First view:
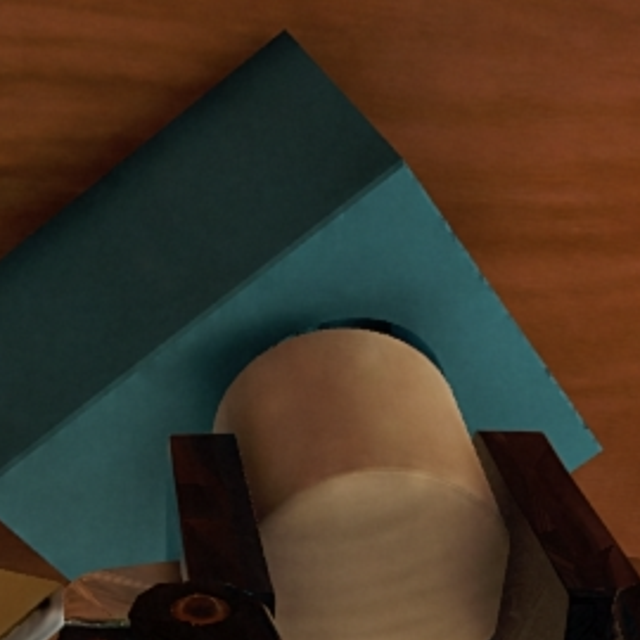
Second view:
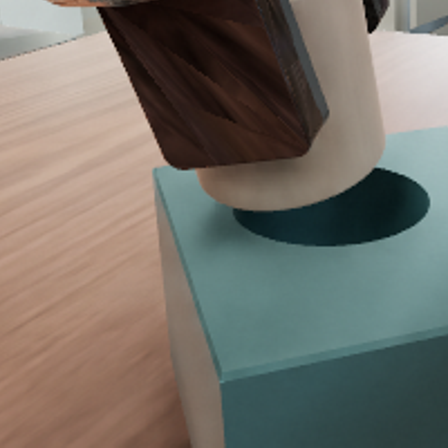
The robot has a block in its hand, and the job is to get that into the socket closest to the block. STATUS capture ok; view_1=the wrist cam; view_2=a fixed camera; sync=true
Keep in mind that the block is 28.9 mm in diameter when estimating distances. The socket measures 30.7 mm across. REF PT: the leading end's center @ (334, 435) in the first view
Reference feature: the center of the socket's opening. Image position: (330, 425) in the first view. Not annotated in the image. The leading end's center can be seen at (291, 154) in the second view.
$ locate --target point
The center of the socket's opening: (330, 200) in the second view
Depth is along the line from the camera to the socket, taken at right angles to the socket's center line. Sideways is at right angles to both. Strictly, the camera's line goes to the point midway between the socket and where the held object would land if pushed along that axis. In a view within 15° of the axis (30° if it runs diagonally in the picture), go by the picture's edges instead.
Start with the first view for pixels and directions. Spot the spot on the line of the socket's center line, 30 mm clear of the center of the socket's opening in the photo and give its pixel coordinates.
(429, 582)

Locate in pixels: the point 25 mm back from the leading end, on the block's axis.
(367, 562)

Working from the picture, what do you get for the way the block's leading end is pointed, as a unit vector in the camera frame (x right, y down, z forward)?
[0.00, -0.54, 0.84]

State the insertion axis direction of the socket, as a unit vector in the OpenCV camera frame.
[-0.23, -0.59, 0.78]

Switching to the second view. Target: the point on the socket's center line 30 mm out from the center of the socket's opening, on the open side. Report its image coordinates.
(323, 9)

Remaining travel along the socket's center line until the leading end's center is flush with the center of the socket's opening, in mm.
8.3 mm

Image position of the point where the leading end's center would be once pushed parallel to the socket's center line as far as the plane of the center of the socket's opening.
(293, 205)

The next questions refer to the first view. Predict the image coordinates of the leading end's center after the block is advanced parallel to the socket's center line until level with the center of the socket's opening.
(309, 396)

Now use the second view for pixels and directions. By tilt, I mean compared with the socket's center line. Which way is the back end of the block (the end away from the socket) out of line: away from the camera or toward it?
Toward it

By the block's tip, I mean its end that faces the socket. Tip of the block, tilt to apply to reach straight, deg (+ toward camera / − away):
11°

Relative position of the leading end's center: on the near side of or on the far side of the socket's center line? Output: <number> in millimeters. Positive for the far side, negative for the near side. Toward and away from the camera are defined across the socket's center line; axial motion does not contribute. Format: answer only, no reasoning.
-1.3

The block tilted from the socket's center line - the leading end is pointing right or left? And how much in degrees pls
right, 9°

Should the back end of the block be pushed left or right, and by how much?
Right, 9°

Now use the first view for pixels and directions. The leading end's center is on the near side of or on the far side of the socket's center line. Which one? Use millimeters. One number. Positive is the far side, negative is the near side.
-5.7

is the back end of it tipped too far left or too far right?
left
